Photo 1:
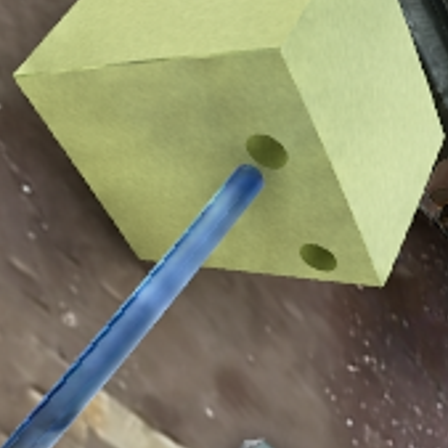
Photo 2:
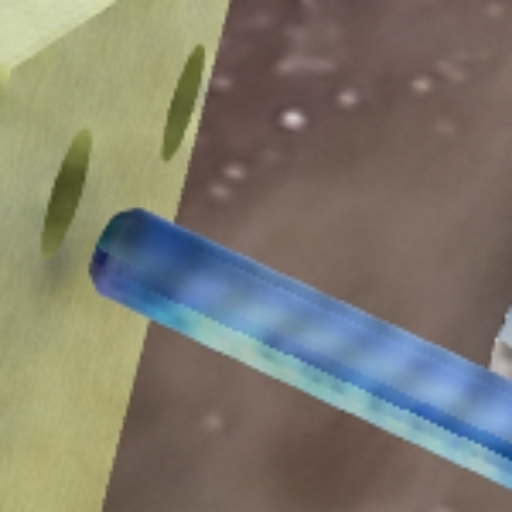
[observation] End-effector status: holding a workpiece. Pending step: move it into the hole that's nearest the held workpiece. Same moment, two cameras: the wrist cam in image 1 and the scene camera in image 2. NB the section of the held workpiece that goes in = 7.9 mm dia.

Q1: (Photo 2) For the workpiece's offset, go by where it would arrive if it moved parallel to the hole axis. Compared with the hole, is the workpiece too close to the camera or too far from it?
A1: Too far
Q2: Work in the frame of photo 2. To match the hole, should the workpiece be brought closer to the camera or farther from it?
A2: Closer
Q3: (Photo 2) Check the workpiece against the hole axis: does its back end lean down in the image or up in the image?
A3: down
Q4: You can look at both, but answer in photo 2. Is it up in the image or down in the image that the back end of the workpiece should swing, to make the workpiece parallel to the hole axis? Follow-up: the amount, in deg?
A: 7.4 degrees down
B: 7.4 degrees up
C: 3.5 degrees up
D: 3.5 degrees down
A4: B
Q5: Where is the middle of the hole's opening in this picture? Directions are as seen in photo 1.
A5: (266, 151)
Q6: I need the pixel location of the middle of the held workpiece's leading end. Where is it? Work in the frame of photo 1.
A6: (253, 173)
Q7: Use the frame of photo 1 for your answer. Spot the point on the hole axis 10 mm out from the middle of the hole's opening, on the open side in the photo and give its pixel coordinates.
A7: (249, 180)
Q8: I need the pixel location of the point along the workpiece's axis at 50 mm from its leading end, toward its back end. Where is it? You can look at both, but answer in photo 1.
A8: (131, 322)
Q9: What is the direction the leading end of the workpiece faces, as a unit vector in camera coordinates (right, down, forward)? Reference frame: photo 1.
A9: [0.64, -0.70, 0.32]
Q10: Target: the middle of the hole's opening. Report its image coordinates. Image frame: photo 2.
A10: (66, 193)
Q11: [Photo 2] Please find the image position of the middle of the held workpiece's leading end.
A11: (104, 244)
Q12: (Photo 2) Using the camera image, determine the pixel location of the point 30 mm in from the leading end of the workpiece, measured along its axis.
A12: (436, 399)
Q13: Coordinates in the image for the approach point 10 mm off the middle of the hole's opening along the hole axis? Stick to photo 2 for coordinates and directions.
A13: (182, 230)
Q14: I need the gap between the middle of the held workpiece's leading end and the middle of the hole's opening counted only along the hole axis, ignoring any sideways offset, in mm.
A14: 3.2 mm
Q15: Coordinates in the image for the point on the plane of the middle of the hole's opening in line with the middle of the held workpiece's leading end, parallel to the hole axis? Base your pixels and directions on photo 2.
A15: (68, 232)
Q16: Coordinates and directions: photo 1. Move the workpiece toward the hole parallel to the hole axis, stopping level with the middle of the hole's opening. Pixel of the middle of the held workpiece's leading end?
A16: (258, 164)
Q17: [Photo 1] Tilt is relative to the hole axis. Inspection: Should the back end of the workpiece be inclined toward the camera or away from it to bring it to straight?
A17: The back end should be inclined 2.4° toward the camera.
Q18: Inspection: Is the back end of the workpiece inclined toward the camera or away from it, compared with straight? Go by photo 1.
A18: The back end is inclined 2.4° away from the camera.
